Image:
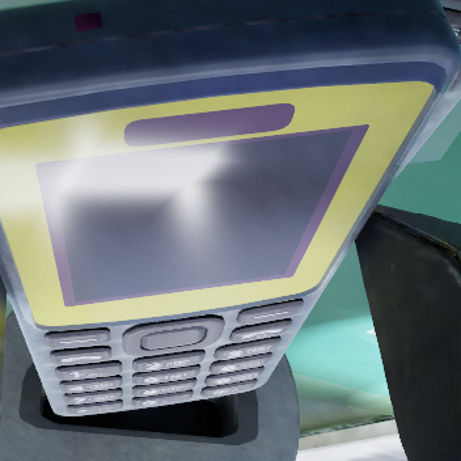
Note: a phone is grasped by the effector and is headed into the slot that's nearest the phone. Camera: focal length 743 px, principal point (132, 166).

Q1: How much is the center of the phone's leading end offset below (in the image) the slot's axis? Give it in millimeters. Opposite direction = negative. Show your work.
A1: Leading end at (156, 384), slot at (140, 400)
Gap along the axis ≈ 17.1 mm
Pushed straight in, it lands at (148, 401)
Its miss has a component of 0.4 px toward the bottom of the picture
Scale that way ≈ 4.1 px/mm
Offset = 0.4 / 4.1 = 0.1 mm
Answer: +0.1

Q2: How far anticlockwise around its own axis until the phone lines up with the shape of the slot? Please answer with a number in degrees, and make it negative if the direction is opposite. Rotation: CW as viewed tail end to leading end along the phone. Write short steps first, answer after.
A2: Across its leading end, its midline runs from (78, 395) to (233, 373)
Matched to the slot, that would run from (78, 378) to (235, 389)
So it's rolled about 12° anticlockwise
Answer: -12

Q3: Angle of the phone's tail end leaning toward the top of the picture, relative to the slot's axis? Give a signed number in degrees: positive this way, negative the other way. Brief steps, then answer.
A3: Leading end at (156, 384)
50 mm back along its center line: (166, 309)
If it were straight, that would be at (190, 311)
The difference has a component of 1.8 px toward the top of the picture
At about 5.61 px/mm, that's 1.8 / 5.61 = 0.3 mm
Its tail end leans asin(0.3 / 50) = 0° that way
Answer: 0

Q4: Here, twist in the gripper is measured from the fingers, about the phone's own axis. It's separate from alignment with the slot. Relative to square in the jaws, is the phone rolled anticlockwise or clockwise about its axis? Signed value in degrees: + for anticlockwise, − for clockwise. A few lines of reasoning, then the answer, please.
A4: Across its leading end, its midline runs from (78, 395) to (233, 373)
Square in the fingers, that would run from (77, 384) to (234, 383)
So it's rolled about 8° anticlockwise
Answer: +8

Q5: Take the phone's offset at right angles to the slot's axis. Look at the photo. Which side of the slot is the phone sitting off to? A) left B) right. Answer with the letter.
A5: B

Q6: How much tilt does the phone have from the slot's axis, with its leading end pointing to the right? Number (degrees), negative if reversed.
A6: +5

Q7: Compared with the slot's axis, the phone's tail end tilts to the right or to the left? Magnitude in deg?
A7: 5° left
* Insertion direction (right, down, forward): [-0.09, 0.50, 0.86]
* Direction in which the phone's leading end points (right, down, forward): [-0.01, 0.51, 0.86]
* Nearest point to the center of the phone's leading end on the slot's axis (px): (148, 383)
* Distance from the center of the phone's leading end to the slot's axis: 1.9 mm
